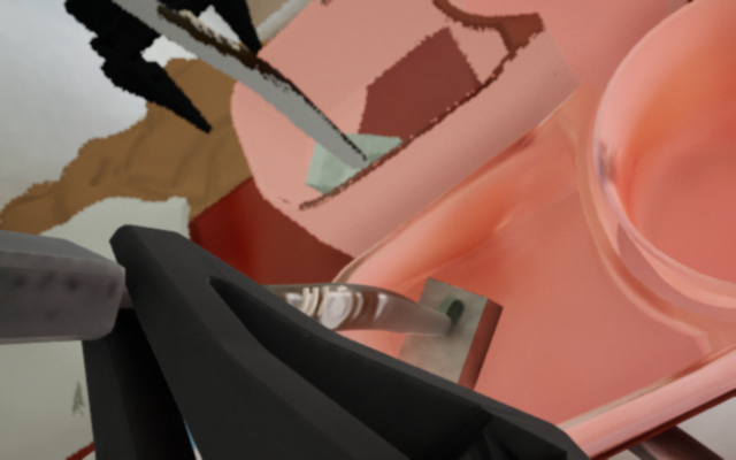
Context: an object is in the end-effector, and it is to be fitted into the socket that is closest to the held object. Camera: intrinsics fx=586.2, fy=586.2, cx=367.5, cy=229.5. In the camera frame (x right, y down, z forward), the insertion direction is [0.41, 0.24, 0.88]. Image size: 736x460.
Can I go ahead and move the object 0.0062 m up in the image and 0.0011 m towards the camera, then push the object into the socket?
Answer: No. Tilt the object's rear end 4 degrees up in the image and 3 degrees away from the camera, pivoting on its leading end. Then make that move, and push it straight in.
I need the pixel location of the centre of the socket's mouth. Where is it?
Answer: x=450, y=310
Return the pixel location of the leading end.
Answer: x=441, y=324
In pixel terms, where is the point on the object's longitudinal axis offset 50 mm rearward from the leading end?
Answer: x=395, y=320
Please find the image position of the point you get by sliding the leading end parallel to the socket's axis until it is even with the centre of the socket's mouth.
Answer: x=442, y=324
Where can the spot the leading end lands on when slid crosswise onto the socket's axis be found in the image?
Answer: x=449, y=309
